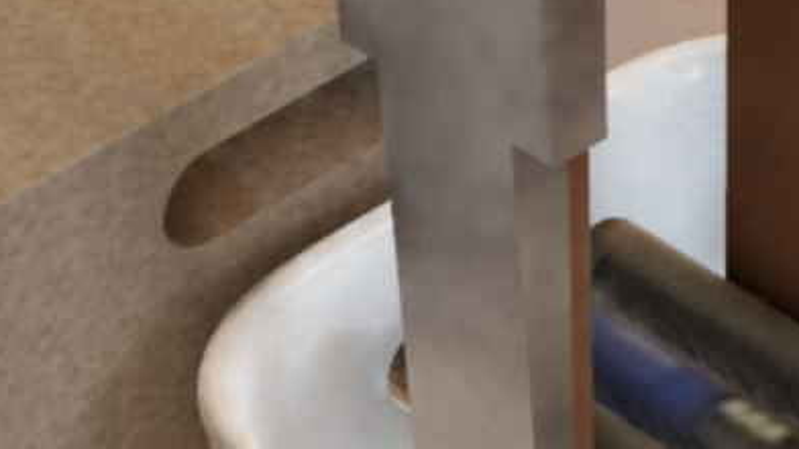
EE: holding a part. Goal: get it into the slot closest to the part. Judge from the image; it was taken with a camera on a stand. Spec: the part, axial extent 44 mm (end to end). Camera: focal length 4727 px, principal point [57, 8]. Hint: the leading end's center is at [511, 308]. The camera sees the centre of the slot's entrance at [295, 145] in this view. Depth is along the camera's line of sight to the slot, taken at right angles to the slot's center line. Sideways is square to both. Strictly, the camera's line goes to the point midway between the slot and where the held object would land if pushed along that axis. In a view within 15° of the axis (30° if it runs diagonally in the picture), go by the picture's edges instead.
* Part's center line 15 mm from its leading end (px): [625, 380]
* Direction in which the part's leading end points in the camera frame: [-0.62, -0.39, 0.68]
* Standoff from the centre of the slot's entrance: 23.1 mm
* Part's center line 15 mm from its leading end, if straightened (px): [630, 386]
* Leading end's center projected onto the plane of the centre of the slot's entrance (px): [338, 194]

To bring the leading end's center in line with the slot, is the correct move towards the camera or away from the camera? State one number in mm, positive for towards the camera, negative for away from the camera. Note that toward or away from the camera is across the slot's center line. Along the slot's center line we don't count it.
10.3

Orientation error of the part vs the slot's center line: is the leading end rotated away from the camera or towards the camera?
Away

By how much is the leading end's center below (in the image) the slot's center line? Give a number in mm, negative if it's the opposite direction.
1.6
